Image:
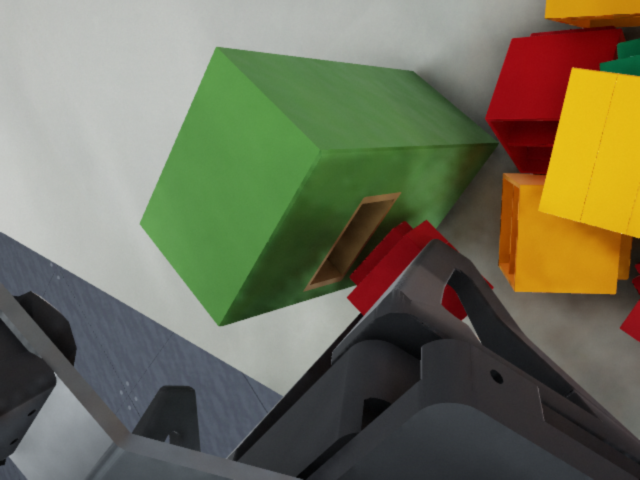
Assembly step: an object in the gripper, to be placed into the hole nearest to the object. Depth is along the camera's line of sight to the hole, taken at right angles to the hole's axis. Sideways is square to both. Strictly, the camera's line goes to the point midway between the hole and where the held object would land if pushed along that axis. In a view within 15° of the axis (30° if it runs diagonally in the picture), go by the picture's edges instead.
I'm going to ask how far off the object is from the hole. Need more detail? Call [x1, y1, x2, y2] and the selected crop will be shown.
[270, 130, 500, 360]
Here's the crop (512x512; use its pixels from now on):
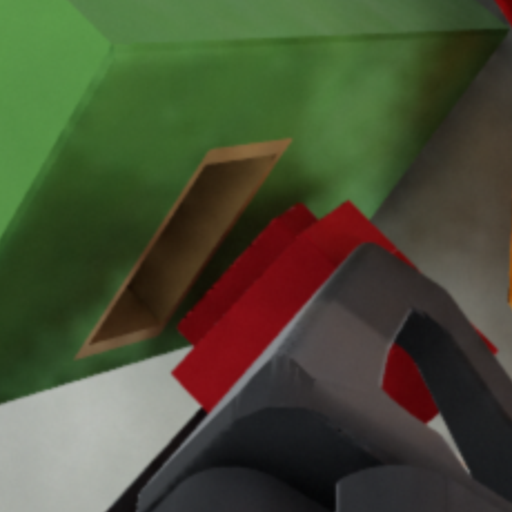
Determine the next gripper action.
Tilt the object's rear end 14° nearer to the camera, pivoting on its leading end. Roll it 2° clockwise, as seen from its rear end. Shift the object 4 mm to the left and 11 mm nearer to the camera. Then guide it straight in.
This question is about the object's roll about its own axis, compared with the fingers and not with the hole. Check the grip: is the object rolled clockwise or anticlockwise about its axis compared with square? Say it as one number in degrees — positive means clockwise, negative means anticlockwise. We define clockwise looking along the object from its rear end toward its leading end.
-4
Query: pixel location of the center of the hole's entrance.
(181,250)
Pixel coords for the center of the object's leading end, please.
(236,264)
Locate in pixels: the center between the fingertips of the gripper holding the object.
(319,352)
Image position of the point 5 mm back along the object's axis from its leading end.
(260,290)
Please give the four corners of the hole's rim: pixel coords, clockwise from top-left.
(205,164), (277,153), (161,324), (88,345)
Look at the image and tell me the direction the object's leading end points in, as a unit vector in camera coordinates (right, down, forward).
[-0.68, -0.71, 0.17]
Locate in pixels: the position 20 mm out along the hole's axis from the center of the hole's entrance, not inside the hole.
(281,354)
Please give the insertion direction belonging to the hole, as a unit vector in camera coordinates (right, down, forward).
[-0.62, -0.67, 0.40]
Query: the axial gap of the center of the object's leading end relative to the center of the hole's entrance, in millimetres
3 mm
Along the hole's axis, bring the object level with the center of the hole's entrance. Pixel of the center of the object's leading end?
(222,251)
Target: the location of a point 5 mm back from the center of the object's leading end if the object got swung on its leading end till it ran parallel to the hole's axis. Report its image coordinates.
(259,289)
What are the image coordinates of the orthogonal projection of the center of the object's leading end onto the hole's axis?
(195,265)
